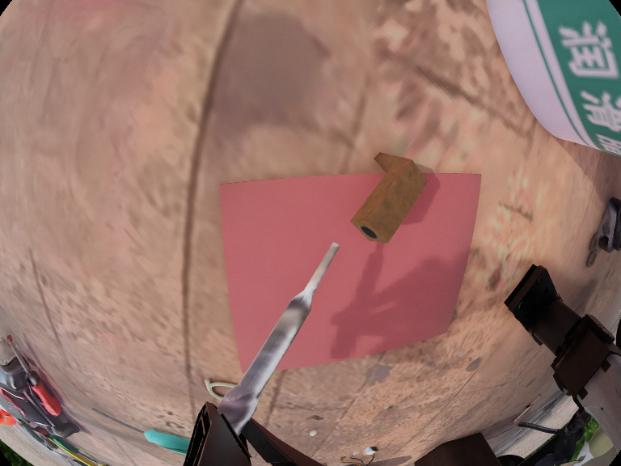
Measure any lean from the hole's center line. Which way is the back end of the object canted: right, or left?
It's canted right.

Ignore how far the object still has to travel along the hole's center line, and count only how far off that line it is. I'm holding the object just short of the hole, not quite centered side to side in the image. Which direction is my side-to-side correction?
Rightward.
